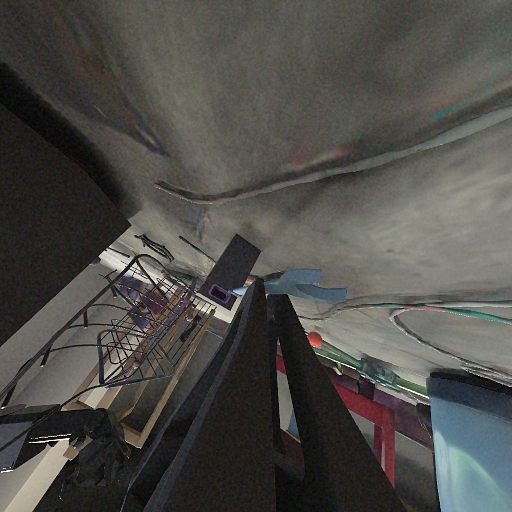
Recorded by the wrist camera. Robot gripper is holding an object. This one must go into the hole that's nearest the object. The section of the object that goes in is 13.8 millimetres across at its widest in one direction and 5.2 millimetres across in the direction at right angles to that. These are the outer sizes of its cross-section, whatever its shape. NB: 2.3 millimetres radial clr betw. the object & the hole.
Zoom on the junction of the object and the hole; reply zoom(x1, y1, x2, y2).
zoom(190, 260, 290, 360)
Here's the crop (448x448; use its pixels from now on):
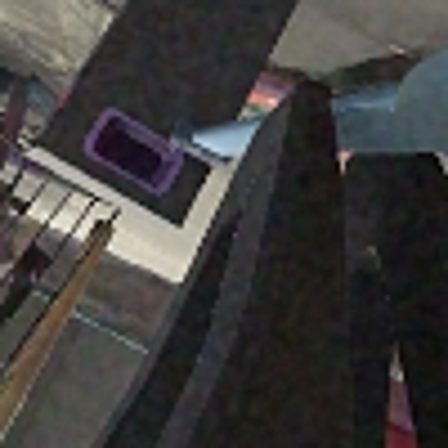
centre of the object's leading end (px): (196,143)
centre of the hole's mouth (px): (135,151)
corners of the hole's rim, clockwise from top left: (112,112), (178,152), (158,190), (89,150)
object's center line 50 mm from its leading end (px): (266,136)
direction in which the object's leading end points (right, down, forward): [-0.34, 0.23, 0.91]
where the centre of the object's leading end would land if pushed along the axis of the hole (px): (177,149)
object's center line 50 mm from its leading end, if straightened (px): (294,115)
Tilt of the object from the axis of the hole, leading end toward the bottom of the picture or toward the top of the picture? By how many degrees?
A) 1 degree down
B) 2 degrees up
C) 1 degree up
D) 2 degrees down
B
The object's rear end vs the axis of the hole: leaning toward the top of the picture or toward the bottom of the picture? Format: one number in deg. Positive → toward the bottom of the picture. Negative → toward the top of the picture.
2
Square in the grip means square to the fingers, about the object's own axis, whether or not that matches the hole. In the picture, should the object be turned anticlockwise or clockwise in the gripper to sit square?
anticlockwise
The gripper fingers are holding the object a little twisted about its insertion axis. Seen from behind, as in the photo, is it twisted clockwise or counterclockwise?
Clockwise
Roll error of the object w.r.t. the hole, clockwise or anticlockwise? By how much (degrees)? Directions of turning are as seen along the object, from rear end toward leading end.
anticlockwise, 4 degrees
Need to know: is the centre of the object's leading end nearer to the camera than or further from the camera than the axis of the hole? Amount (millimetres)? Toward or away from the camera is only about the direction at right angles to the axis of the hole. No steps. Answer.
further, 10 mm
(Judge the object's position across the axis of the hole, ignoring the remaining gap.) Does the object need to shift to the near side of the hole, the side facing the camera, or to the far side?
near
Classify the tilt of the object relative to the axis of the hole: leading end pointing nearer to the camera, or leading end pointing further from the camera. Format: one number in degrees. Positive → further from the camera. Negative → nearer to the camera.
6
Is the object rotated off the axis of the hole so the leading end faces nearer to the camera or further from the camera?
further
